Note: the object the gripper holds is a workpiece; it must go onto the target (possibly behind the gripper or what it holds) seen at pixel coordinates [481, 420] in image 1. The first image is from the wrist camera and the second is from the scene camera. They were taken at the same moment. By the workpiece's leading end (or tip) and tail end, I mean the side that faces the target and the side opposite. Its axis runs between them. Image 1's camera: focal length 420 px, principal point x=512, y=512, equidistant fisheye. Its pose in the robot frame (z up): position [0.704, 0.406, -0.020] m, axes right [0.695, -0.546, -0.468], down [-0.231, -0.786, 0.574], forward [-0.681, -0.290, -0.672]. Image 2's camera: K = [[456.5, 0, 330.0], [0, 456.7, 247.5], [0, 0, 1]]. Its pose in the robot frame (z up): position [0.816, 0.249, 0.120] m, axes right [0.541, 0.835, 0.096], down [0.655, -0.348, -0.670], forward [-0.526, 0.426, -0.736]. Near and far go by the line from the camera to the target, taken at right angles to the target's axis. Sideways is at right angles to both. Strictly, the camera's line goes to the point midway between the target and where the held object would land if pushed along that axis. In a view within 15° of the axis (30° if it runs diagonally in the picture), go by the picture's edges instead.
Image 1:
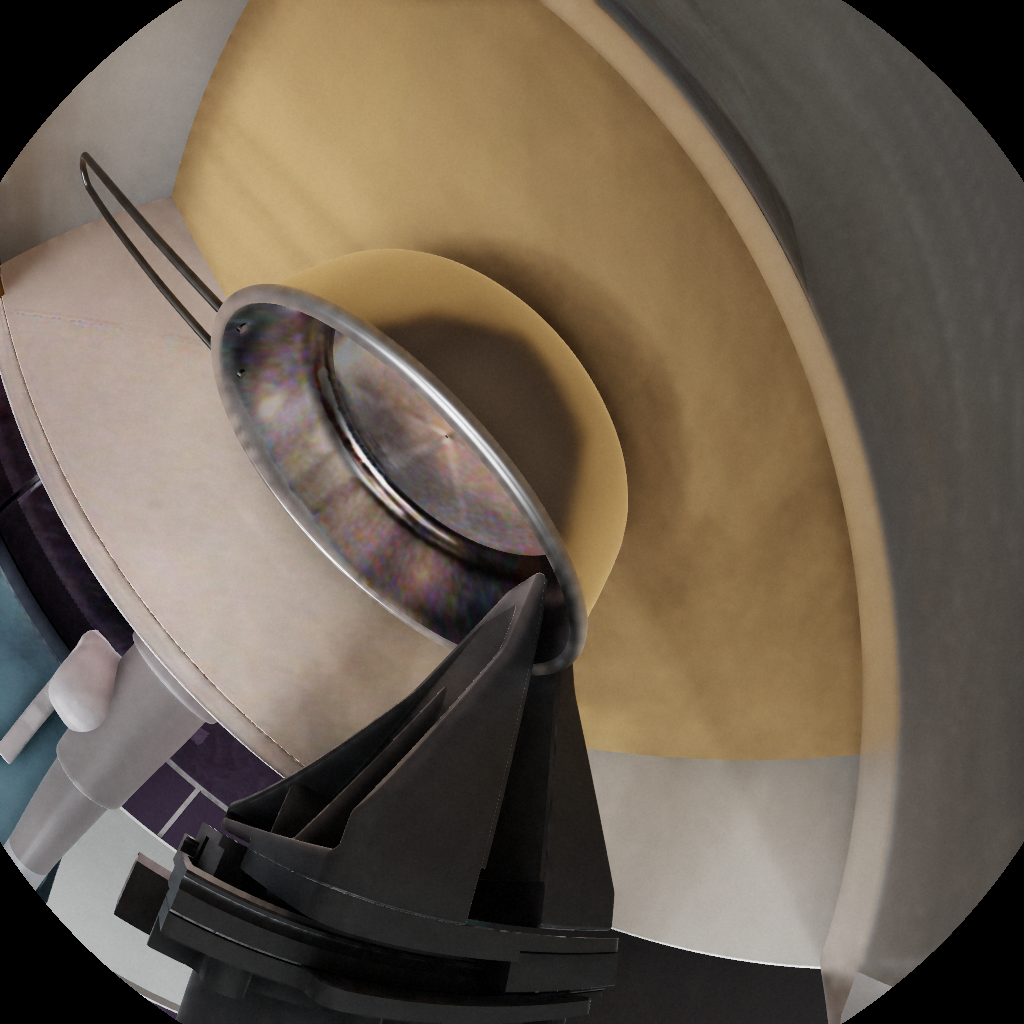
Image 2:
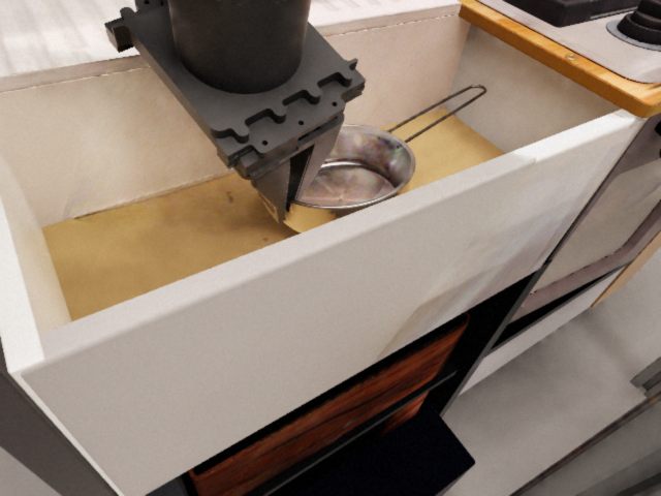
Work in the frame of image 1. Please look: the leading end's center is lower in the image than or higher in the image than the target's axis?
higher

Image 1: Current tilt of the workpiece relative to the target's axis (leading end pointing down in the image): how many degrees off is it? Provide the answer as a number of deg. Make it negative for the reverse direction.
-4

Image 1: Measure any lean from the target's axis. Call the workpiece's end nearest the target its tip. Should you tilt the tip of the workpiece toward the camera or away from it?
away

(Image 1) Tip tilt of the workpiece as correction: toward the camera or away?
As correction, the tip should be tilted 9° away from the camera.
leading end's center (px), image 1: x=448, y=434
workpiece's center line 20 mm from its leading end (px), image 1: x=392, y=488
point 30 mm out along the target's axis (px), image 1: x=407, y=482
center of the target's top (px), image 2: x=335, y=213
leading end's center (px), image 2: x=339, y=199
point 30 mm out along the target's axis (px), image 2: x=340, y=180
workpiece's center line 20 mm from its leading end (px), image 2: x=338, y=175
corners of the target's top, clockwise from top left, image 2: x=40, y=227, x=443, y=107, x=573, y=202, x=108, y=436
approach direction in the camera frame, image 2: [-0.10, 0.67, 0.74]
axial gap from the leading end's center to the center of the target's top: 12 mm
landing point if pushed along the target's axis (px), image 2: x=337, y=212
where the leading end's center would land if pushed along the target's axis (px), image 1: x=475, y=413

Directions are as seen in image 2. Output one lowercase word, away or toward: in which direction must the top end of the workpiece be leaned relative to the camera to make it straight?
toward

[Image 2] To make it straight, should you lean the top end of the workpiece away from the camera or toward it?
toward
